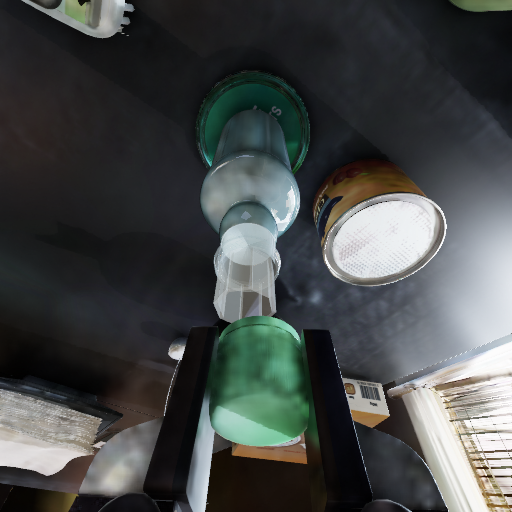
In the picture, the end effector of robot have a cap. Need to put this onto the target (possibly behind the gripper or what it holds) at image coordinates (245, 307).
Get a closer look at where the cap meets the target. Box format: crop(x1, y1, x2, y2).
crop(90, 220, 340, 470)
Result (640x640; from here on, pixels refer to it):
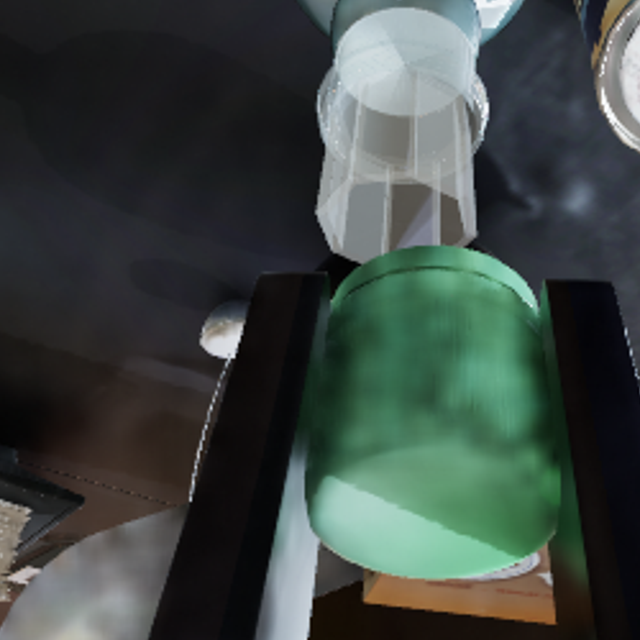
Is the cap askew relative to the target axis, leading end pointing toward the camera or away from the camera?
Away
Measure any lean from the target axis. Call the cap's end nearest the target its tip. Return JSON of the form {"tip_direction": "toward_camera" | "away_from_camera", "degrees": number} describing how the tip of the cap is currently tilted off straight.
{"tip_direction": "away_from_camera", "degrees": 9}
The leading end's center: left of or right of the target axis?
Right
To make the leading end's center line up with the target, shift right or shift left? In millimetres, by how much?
Left, 4.7 mm
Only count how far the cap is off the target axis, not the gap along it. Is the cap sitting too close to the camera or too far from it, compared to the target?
Too far
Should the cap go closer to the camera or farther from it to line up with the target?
Closer
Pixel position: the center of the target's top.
(397, 225)
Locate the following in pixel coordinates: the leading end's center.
(433, 321)
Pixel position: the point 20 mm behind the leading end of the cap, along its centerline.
(433, 488)
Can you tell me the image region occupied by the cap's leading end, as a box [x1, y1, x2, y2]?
[329, 244, 538, 388]
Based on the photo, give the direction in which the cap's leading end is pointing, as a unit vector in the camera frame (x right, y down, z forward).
[0.01, -0.52, 0.86]
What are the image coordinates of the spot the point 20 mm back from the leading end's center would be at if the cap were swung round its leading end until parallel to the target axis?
(434, 504)
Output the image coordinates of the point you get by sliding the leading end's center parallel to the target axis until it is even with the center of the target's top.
(433, 247)
